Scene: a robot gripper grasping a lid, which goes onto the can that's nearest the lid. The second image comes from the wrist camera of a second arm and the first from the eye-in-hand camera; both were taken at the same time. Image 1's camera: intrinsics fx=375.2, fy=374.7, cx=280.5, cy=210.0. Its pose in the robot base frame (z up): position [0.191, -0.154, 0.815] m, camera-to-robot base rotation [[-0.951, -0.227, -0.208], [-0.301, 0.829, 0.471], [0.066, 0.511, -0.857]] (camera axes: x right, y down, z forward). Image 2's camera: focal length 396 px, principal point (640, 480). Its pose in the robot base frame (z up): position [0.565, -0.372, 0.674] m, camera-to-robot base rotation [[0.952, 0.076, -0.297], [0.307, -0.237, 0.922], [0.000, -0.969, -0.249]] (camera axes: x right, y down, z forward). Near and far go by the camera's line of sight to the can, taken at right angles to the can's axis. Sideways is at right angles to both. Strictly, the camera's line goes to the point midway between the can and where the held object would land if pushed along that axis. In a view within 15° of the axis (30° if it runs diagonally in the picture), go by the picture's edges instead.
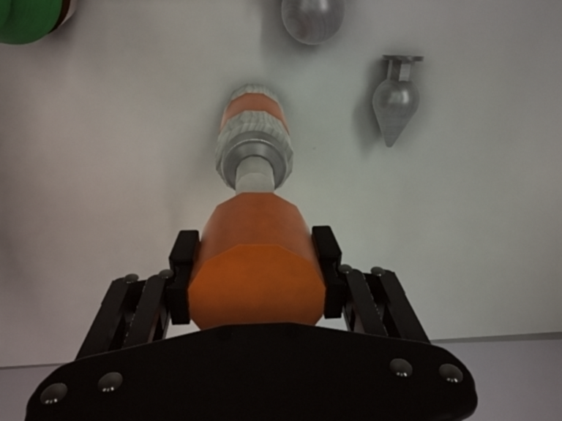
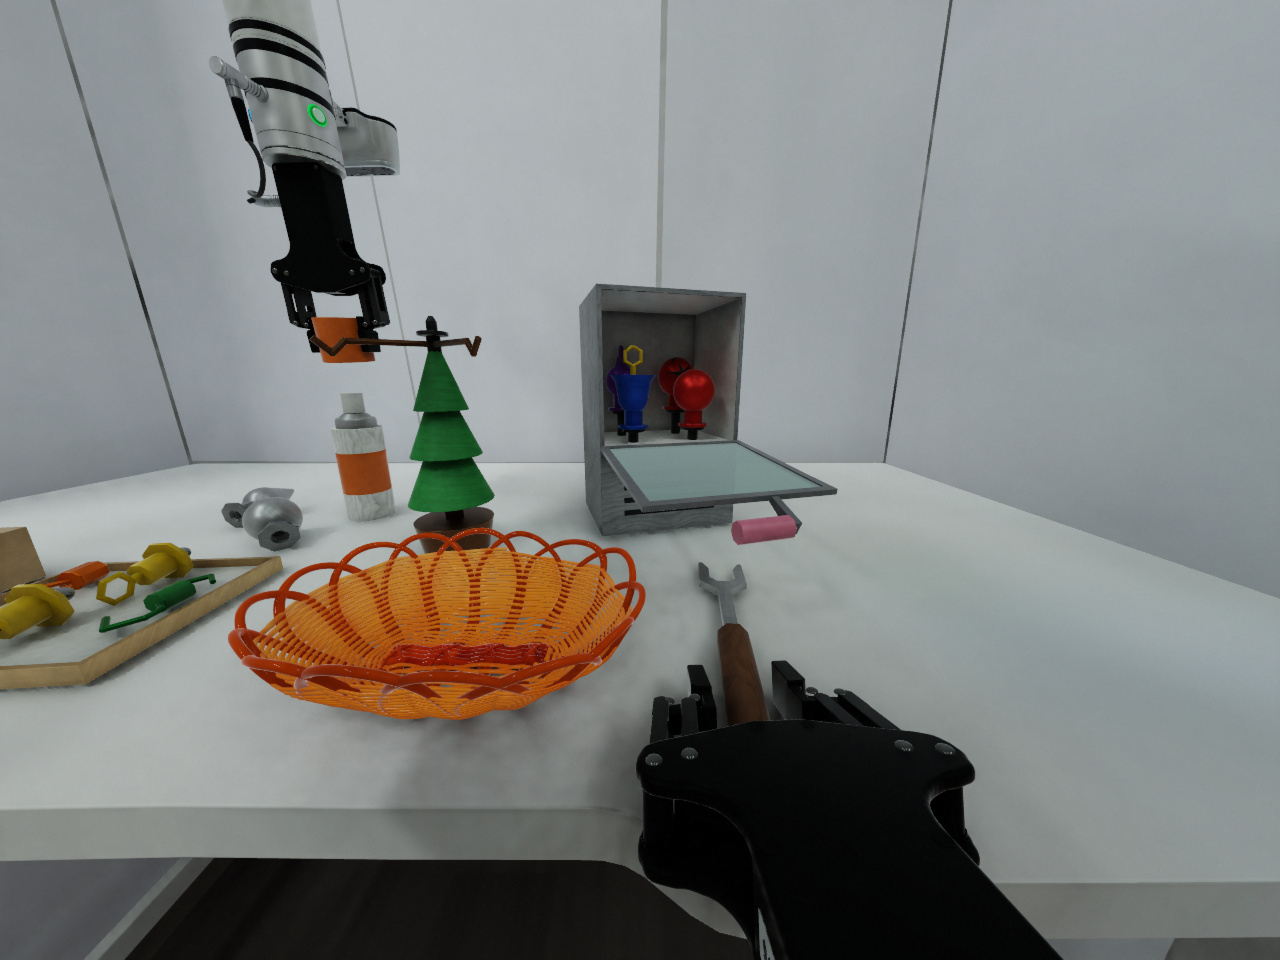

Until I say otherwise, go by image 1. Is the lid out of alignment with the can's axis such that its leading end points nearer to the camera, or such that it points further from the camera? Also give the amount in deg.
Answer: 5.7° further
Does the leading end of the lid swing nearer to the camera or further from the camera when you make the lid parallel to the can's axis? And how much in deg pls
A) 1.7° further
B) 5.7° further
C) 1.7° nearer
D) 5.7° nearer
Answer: D
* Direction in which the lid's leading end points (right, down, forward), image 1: [-0.06, -0.42, 0.90]
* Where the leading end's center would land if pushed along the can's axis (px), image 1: (256, 203)
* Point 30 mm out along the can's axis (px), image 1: (255, 225)
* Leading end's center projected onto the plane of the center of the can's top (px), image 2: (355, 392)
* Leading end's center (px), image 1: (256, 239)
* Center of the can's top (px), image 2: (351, 392)
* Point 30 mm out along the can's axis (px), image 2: (345, 361)
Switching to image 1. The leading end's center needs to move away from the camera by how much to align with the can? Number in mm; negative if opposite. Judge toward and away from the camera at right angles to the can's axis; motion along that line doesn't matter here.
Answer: -6.7
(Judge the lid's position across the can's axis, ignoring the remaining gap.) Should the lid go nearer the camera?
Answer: Yes
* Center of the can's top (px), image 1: (254, 190)
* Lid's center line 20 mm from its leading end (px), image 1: (257, 267)
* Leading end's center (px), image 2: (350, 361)
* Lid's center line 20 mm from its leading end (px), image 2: (345, 340)
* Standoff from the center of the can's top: 30.2 mm
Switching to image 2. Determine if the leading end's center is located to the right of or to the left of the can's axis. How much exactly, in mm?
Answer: 3.7 mm right
